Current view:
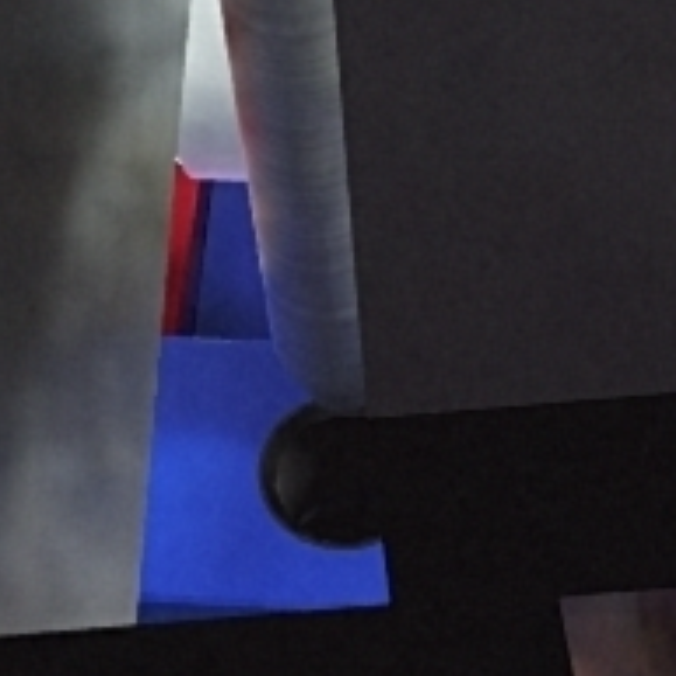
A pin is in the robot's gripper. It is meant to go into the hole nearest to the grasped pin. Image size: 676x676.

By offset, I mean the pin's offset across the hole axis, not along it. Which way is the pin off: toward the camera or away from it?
Away from the camera, 4.0 mm.
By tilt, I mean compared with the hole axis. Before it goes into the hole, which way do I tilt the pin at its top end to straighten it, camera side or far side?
Far side
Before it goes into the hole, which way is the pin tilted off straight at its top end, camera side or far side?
Camera side
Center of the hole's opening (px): [345, 470]
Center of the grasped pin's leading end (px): [343, 378]
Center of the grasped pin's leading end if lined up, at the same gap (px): [342, 444]
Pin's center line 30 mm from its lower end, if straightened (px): [302, 28]
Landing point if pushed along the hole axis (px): [346, 405]
